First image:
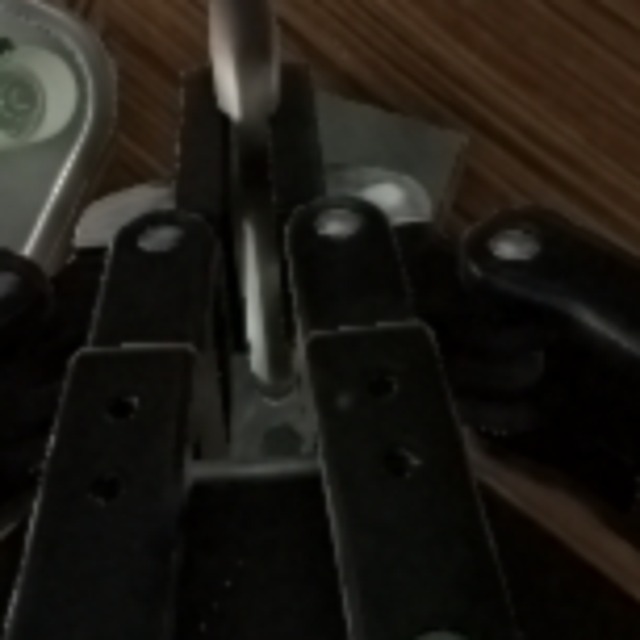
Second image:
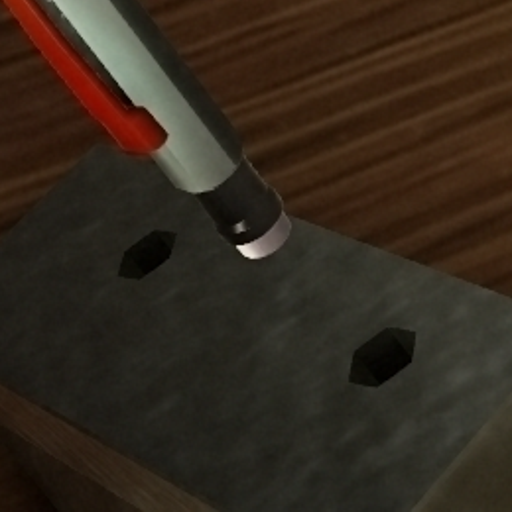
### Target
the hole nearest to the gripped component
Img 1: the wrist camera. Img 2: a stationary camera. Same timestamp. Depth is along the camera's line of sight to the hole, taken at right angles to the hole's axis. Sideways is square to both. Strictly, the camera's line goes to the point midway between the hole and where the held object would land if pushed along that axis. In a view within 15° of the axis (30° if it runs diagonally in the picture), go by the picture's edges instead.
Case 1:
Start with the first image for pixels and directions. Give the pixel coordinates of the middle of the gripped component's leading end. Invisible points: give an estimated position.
[276, 389]

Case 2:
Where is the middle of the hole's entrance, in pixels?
[282, 446]

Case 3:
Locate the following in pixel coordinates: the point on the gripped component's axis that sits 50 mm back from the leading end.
[265, 264]

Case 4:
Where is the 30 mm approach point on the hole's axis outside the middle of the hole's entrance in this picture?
[275, 384]

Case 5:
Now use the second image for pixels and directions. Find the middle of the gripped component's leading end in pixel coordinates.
[268, 239]

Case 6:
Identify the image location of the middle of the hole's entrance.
[382, 356]

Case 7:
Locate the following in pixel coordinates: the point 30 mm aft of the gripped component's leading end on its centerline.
[119, 45]

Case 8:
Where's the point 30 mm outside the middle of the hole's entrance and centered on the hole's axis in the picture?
[245, 180]

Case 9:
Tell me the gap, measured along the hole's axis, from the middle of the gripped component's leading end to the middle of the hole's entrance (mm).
20.9 mm

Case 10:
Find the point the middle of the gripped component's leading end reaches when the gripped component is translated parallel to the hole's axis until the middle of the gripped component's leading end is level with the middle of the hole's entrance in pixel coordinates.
[361, 359]

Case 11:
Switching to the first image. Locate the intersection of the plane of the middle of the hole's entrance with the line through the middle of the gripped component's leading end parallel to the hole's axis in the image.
[281, 431]

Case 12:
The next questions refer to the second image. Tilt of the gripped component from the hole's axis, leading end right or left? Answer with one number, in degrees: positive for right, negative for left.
-1

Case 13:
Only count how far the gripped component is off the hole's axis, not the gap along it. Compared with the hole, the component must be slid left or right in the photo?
Right

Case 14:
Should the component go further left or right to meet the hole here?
right

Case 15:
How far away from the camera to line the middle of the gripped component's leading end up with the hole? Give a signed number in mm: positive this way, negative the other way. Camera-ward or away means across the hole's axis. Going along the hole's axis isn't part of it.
-2.2

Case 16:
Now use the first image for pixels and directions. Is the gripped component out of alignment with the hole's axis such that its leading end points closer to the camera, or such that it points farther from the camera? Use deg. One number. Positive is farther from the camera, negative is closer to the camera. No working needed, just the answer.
1
